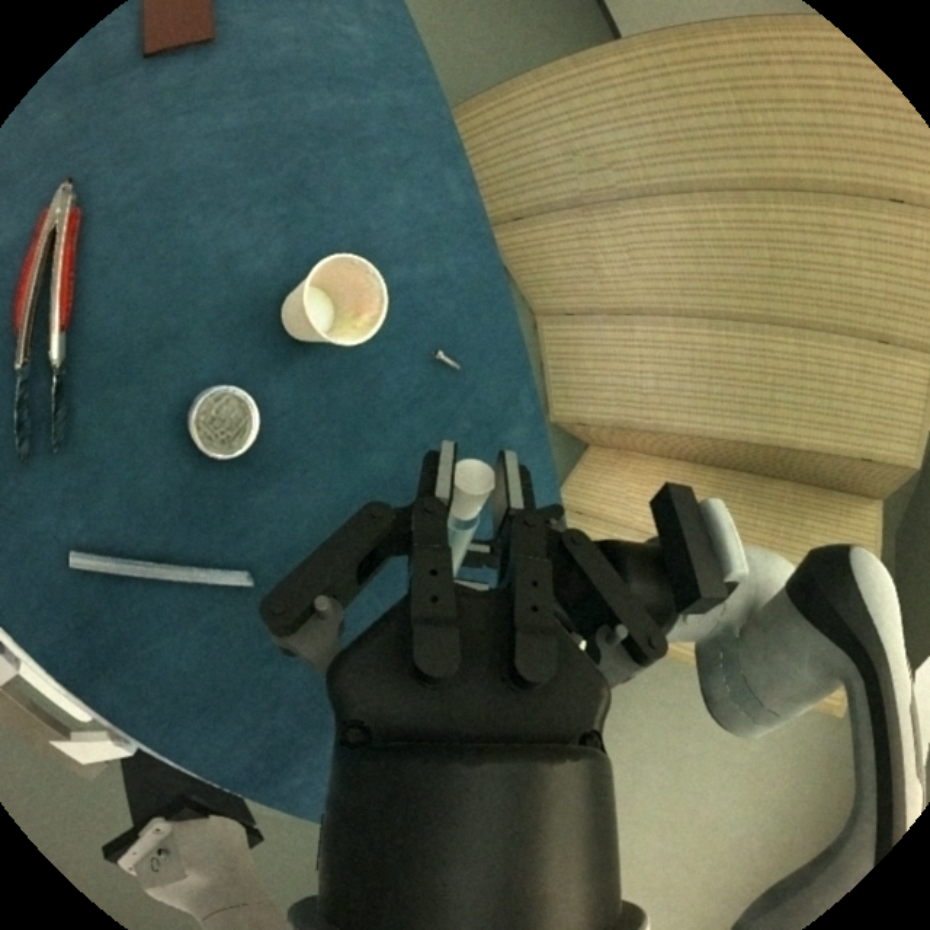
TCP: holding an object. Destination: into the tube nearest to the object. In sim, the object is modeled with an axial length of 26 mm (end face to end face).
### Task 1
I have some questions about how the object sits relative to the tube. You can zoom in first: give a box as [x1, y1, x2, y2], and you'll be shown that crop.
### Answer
[370, 430, 520, 580]
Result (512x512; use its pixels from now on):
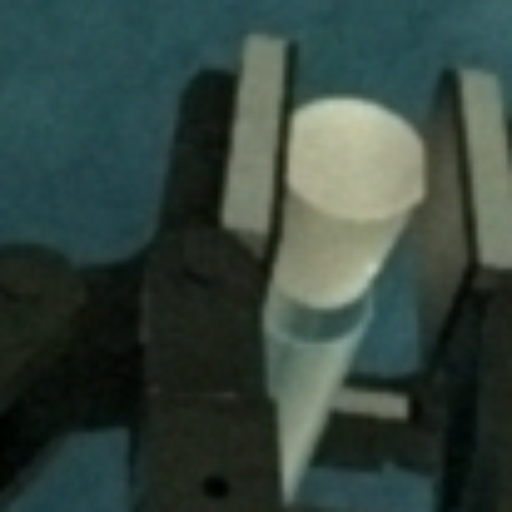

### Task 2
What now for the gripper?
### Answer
Move the object 6.5 mm further from the camera. Then guide it straight in.

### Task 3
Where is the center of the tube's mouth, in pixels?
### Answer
(309, 291)

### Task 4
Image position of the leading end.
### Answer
(318, 266)

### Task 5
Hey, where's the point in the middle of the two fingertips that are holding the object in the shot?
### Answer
(356, 140)

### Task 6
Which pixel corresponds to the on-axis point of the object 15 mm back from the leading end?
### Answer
(337, 206)

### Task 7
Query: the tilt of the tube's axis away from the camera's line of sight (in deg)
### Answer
37

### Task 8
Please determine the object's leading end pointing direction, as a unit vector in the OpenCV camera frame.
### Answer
[-0.18, 0.65, 0.74]

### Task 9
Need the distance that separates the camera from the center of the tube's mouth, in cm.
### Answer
21.6 cm

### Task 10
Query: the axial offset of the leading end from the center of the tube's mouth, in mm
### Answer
15.1

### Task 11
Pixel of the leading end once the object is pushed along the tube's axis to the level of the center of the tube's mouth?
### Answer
(298, 322)

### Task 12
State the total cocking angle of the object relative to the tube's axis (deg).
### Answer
2
